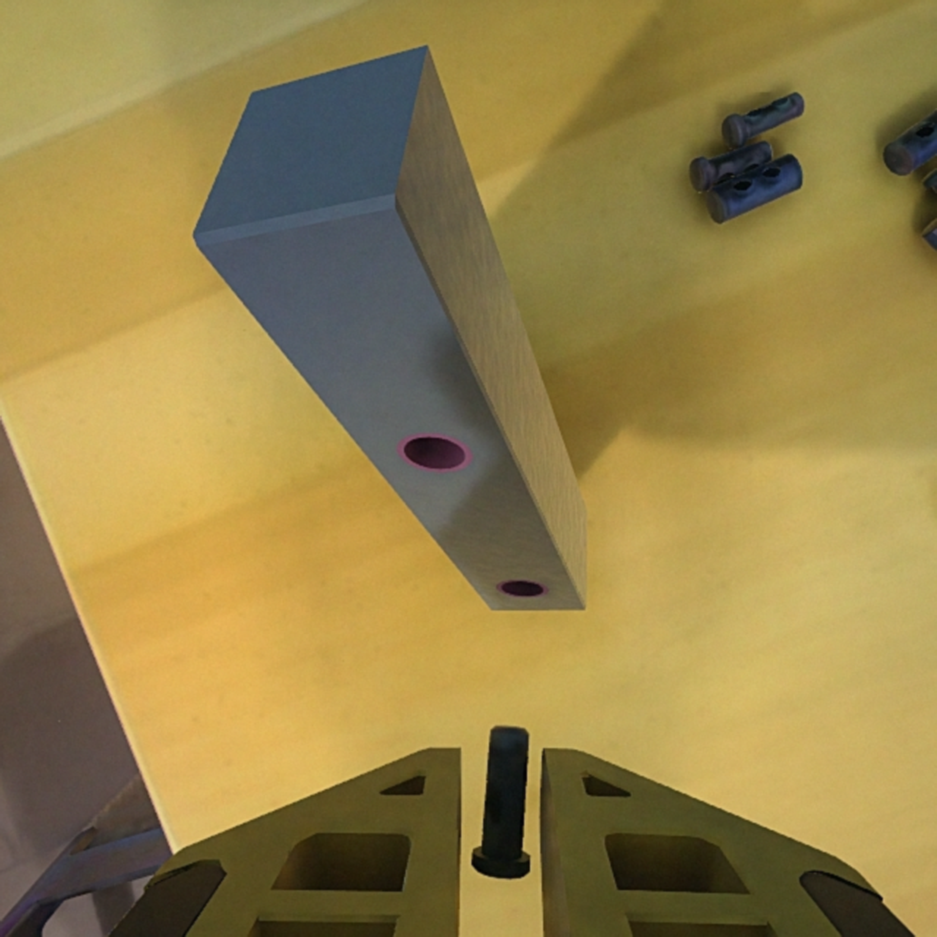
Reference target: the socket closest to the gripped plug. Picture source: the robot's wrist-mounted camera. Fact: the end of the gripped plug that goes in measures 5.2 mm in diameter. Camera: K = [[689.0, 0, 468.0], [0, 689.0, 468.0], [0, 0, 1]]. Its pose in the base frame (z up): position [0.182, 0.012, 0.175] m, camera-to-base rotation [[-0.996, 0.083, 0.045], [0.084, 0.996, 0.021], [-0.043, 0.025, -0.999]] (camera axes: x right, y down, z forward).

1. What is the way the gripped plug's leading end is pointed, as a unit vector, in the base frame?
[-0.16, -0.95, -0.29]
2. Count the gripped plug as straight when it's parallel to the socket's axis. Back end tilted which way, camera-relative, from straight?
Away from the camera.
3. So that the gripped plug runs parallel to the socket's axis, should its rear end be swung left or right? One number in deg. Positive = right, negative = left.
0
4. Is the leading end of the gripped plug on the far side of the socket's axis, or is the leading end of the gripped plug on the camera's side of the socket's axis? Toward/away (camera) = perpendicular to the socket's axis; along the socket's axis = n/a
camera's side
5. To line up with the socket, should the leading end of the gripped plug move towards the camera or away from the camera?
away
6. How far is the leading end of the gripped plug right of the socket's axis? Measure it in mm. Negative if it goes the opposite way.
-0.5
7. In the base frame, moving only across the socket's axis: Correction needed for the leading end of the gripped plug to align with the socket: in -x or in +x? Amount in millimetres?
0.4 mm -x
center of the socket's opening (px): (522, 589)
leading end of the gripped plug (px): (510, 727)
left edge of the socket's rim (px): (501, 587)
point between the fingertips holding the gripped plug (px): (501, 772)
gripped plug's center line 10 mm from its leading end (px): (504, 810)
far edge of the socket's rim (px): (521, 596)
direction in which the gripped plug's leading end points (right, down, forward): [0.09, -0.96, 0.26]
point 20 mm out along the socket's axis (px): (514, 729)
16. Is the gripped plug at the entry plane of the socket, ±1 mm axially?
no
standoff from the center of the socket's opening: 20.5 mm
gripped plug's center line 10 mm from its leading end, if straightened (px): (504, 812)
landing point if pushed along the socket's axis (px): (519, 578)
